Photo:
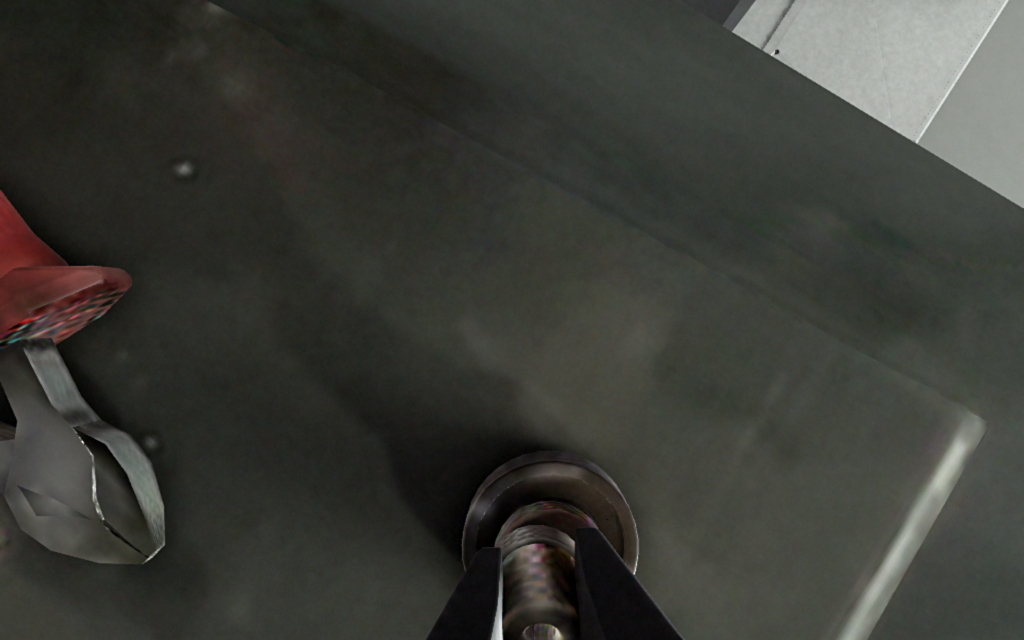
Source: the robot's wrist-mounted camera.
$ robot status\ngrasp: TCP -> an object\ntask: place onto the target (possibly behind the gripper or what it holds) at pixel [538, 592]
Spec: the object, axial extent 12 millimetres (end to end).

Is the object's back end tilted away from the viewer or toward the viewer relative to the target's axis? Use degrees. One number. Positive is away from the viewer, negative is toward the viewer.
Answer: 26
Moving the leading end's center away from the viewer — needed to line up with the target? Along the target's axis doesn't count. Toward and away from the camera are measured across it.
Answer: Yes
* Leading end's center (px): (538, 570)
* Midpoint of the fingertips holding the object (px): (538, 571)
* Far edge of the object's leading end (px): (540, 599)
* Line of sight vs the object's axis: 44°
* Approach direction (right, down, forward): [0.01, -0.02, 1.00]
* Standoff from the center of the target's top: 4 mm
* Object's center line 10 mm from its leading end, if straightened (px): (540, 594)
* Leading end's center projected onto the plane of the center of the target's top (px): (538, 561)
